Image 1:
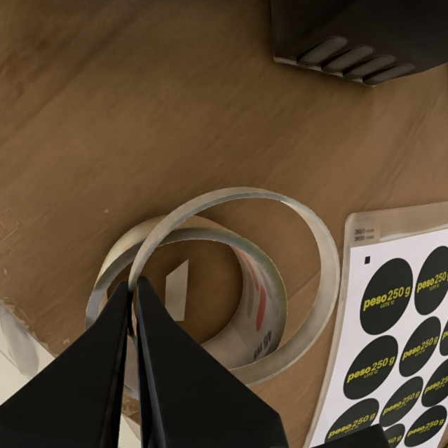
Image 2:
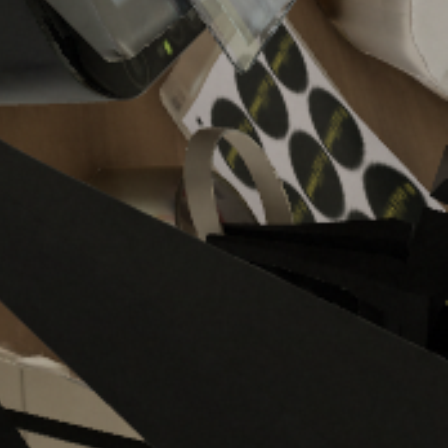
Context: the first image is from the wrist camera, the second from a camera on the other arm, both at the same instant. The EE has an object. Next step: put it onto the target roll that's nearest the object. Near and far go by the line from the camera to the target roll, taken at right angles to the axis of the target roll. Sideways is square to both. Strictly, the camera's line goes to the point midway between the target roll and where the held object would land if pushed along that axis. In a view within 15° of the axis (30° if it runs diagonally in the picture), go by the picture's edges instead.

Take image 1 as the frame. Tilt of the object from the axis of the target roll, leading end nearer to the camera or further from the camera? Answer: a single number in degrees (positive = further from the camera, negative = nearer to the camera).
-4.6
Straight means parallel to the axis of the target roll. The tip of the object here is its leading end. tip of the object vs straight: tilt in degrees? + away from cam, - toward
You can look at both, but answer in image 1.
-4.6°
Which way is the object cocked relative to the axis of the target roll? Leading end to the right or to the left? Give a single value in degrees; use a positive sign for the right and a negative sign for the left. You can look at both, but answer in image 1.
3.3
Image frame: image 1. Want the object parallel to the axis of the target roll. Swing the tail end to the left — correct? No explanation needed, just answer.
No
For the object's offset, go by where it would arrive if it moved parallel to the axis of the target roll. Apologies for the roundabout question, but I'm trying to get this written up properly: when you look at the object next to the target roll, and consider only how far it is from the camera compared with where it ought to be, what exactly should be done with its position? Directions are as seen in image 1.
Move it farther from the camera
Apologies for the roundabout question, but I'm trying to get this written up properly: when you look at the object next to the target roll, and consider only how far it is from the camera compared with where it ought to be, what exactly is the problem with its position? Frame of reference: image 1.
It's too close to the camera
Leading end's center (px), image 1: [234, 293]
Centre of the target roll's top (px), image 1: [191, 330]
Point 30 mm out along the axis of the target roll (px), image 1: [205, 368]
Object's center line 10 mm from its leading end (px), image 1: [241, 304]
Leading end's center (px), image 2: [227, 205]
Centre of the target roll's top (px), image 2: [228, 250]
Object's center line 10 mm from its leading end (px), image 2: [248, 208]
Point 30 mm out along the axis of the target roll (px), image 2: [293, 256]
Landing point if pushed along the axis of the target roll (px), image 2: [217, 205]
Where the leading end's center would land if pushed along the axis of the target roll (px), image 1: [230, 289]
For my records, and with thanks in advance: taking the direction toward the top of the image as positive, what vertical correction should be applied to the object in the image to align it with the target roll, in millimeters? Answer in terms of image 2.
-23.8 mm
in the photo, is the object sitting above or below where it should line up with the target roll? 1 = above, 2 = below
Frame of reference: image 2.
1
